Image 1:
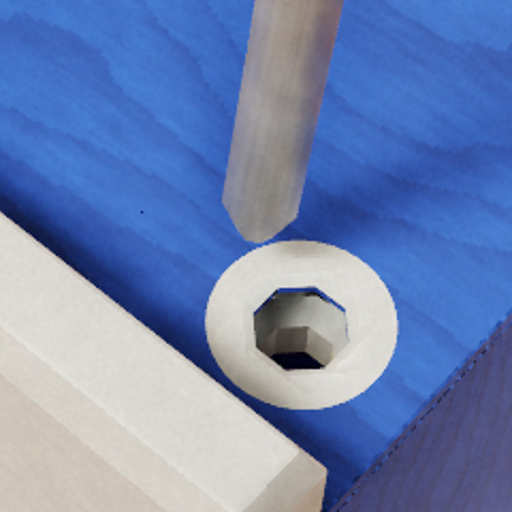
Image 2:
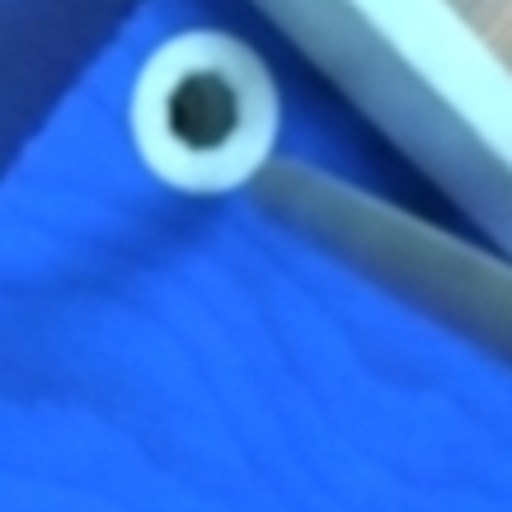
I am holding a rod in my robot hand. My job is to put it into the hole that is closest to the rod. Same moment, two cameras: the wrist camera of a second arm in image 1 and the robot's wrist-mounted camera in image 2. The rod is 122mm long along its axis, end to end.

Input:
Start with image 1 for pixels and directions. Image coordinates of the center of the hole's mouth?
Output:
(301, 323)
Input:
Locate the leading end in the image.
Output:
(255, 230)
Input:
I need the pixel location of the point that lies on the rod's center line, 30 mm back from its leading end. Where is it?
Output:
(297, 10)
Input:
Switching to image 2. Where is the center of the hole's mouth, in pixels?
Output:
(206, 111)
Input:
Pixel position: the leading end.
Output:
(259, 178)
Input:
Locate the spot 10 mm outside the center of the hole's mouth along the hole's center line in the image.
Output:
(244, 116)
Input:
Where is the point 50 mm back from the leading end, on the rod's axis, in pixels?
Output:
(481, 301)
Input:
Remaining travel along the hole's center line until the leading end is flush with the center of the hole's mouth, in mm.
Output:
4.9 mm
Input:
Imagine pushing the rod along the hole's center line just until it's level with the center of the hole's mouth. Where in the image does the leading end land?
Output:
(240, 175)
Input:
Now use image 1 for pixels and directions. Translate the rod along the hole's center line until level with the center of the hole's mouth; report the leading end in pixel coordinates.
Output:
(253, 256)
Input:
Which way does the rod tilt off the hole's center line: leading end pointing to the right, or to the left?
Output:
Left
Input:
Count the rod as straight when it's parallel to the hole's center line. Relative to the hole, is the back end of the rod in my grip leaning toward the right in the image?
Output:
Yes
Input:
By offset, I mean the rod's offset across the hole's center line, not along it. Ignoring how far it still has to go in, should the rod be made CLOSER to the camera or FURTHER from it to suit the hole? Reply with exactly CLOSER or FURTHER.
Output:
CLOSER
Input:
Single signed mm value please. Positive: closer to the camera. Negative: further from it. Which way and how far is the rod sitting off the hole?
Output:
-6.8
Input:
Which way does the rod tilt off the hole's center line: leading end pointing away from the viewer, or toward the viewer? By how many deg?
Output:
Toward, 8 degrees
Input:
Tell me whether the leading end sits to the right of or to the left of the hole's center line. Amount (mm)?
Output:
Left, 5.0 mm
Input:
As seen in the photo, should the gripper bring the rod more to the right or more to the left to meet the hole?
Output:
It should bring it more to the right.
